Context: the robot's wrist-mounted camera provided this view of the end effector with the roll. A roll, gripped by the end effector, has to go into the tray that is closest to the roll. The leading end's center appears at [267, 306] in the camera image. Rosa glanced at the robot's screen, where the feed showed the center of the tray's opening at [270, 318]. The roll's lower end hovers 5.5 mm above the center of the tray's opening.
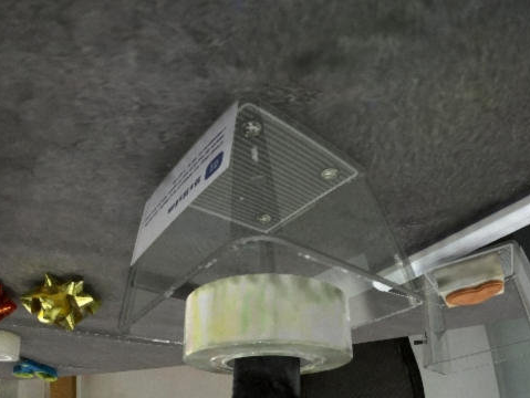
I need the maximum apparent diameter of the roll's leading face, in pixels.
162 px
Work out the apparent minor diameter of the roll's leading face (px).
58 px
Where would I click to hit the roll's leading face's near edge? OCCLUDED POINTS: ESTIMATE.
[263, 271]
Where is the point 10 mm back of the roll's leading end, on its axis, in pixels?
[267, 335]
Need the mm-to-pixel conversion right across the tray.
2.4
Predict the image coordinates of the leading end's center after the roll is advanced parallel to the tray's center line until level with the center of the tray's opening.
[265, 291]
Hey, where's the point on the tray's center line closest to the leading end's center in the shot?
[271, 331]
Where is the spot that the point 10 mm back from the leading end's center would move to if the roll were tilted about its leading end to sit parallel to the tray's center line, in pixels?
[269, 335]
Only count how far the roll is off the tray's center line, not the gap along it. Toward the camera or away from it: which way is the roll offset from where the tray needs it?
Toward
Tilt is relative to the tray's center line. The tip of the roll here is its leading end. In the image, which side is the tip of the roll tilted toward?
Right
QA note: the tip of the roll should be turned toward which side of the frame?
Left
